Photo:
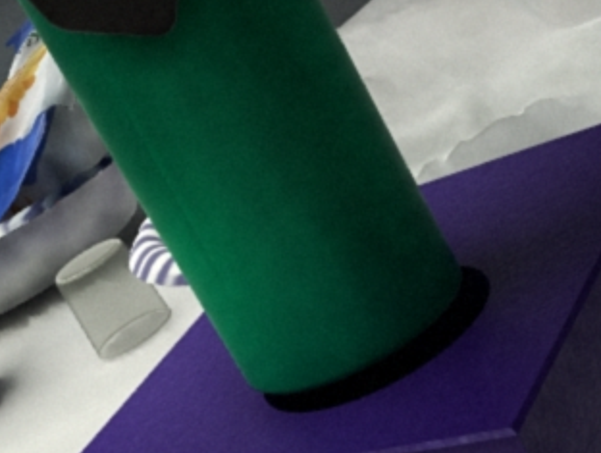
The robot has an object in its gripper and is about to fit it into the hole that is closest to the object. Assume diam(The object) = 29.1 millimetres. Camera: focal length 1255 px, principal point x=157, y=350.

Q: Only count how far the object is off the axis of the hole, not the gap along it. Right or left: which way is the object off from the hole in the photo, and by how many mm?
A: Left, 1.5 mm
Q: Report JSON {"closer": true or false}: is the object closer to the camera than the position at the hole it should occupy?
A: {"closer": false}
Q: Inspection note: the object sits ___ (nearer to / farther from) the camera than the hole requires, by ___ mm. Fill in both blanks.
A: Farther from, 3.0 mm
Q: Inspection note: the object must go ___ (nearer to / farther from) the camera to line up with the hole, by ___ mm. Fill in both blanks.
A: Nearer to, 3.0 mm
